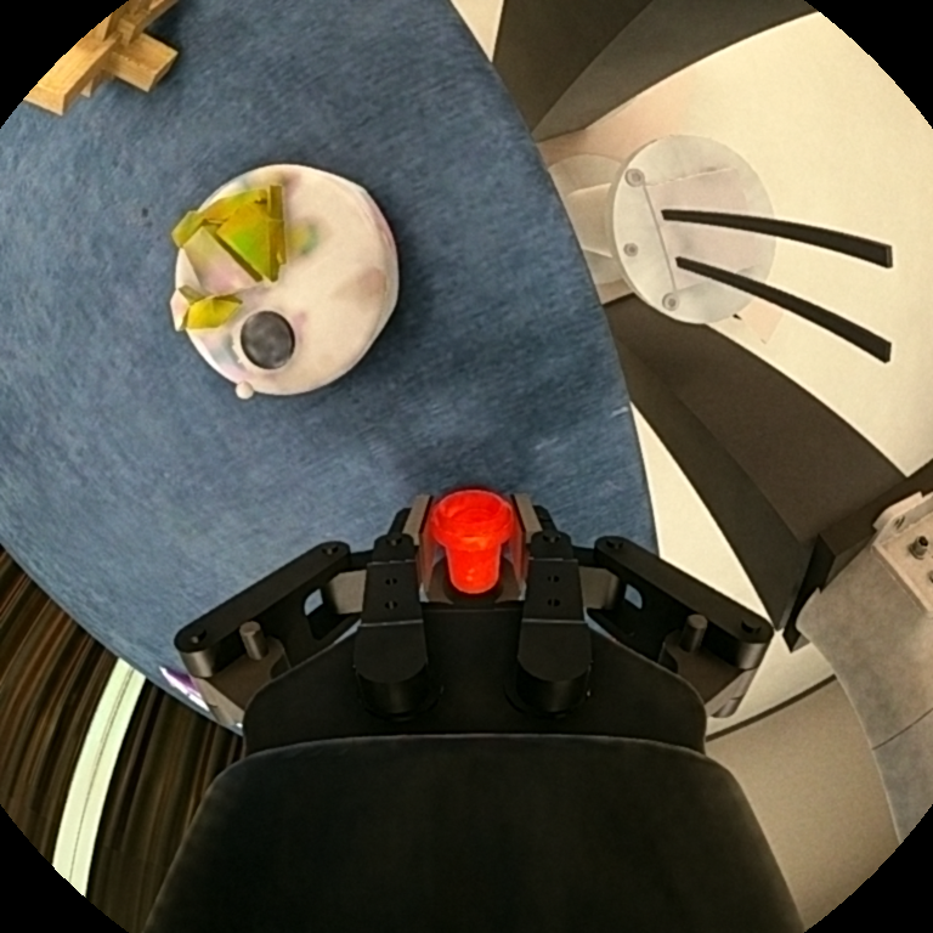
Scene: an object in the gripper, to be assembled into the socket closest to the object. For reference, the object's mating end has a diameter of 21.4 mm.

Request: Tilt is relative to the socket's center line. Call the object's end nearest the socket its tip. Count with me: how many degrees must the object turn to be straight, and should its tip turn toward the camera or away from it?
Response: 11.2 degrees, away from the camera.
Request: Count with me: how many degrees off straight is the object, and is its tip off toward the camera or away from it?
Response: 11.2 degrees, toward the camera.
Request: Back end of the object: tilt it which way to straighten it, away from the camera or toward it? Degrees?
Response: Toward the camera, 11.2°
